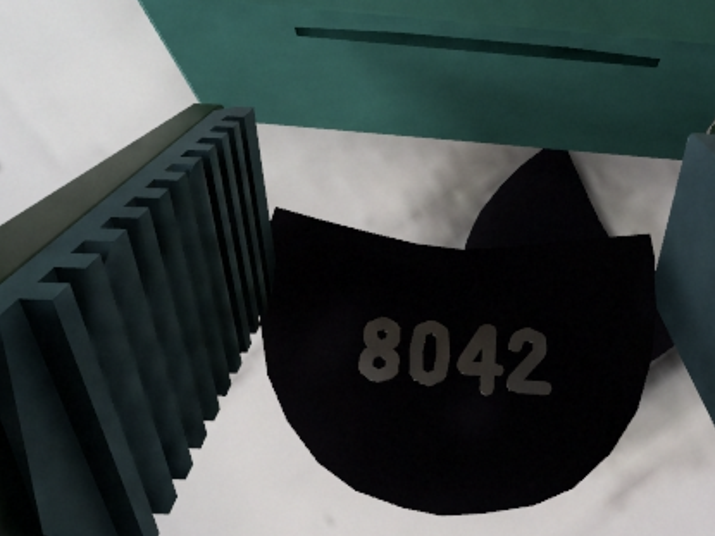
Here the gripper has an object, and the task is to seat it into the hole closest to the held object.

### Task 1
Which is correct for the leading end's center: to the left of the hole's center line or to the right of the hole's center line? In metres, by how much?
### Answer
0.0003 m right

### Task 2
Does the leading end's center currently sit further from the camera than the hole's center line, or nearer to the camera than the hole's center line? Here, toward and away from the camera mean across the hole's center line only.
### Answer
Further

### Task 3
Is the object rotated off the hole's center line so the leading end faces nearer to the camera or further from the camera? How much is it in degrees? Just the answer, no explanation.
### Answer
1° further

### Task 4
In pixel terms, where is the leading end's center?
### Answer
(463, 219)

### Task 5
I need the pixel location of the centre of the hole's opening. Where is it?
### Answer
(477, 45)

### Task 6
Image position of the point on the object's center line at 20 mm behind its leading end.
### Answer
(452, 356)

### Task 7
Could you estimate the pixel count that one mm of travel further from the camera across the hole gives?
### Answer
4.8

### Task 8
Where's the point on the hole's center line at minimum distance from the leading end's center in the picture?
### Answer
(462, 212)

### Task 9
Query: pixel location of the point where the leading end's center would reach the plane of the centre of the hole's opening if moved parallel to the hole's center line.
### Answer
(478, 54)

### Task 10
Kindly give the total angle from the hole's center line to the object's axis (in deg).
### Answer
1
